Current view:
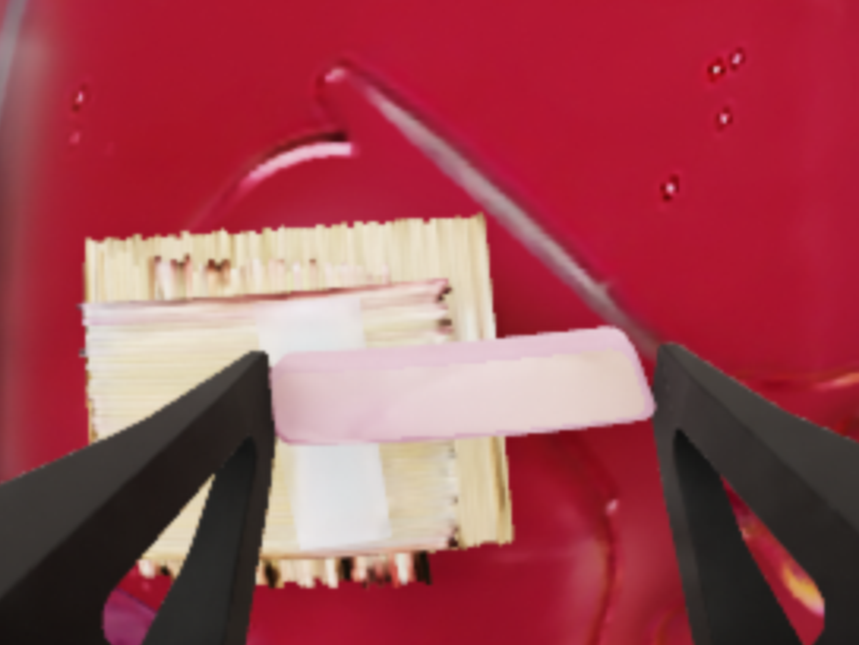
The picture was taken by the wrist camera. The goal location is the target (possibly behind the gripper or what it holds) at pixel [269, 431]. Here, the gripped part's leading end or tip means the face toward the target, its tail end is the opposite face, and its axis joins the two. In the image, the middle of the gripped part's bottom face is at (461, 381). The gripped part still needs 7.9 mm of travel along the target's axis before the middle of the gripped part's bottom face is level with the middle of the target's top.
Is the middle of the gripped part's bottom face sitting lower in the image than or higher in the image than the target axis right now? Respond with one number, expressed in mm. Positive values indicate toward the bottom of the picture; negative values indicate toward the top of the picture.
-11.2
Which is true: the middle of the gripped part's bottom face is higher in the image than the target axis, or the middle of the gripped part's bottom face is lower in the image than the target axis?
Higher
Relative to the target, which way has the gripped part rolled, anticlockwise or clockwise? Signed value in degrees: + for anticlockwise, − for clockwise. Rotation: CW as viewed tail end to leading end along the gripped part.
1
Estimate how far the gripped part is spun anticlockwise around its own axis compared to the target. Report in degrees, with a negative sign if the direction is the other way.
1
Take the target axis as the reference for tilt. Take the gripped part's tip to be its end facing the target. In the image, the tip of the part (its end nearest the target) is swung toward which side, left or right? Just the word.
right
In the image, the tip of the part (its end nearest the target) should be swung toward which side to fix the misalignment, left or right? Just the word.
left
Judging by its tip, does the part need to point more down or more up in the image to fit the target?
down
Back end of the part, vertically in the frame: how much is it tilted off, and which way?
10°, down
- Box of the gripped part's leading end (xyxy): [280, 327, 645, 428]
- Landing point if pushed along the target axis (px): (455, 375)
